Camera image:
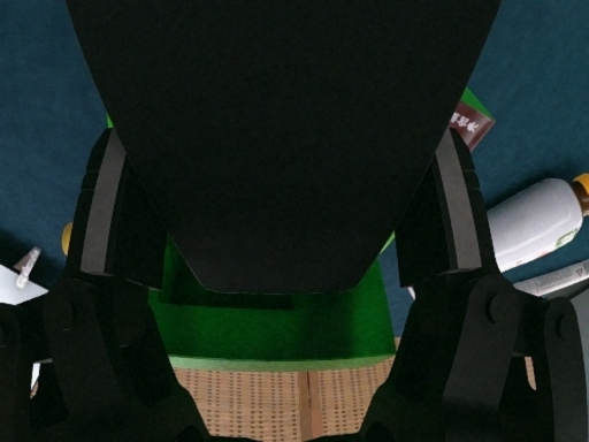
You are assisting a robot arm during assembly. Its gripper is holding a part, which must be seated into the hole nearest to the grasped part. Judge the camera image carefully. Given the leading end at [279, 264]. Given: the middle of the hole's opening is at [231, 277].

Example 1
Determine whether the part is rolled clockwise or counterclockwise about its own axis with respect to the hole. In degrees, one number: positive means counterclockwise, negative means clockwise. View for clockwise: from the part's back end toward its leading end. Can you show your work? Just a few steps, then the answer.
Across its leading end, its midline runs from [219, 264] to [340, 263]
Matched to the hole, that would run from [219, 265] to [340, 262]
So it's rolled about 1° clockwise
=> -1

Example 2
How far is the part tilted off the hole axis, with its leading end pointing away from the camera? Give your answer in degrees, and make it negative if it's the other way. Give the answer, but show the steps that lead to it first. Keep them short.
Leading end at [279, 264]
50 mm back along its center line: [279, 168]
If it were straight, that would be at [309, 160]
The difference has a component of 11.6 px toward the camera
At about 2.92 px/mm, that's 11.6 / 2.92 = 4.0 mm
Its back end leans asin(4.0 / 50) = 5° that way, so its leading end points away from the camera
=> 5

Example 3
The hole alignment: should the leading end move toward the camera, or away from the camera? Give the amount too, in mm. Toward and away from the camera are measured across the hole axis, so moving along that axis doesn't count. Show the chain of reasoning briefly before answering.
Leading end at [279, 264], hole at [231, 277]
Gap along the axis ≈ 8.3 mm
Pushed straight in, it lands at [276, 274]
Its miss has a component of 9.0 px away from the camera
Scale that way ≈ 2.35 px/mm
Offset = 9.0 / 2.35 = 3.8 mm
=> 3.8 mm toward

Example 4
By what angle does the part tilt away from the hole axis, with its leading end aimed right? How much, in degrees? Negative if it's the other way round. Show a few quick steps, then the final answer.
Leading end at [279, 264]
50 mm back along its center line: [279, 168]
If it were straight, that would be at [309, 160]
The difference has a component of 29.3 px left
At about 4.41 px/mm, that's 29.3 / 4.41 = 6.6 mm
Its back end leans asin(6.6 / 50) = 8° that way, so its leading end points right
=> 8

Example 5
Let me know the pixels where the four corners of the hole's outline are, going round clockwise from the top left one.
[166, 244], [300, 252], [304, 309], [155, 302]

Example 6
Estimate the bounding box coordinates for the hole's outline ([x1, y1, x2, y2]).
[155, 244, 304, 309]

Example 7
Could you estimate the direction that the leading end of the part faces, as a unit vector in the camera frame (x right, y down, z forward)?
[-0.04, 0.55, 0.84]
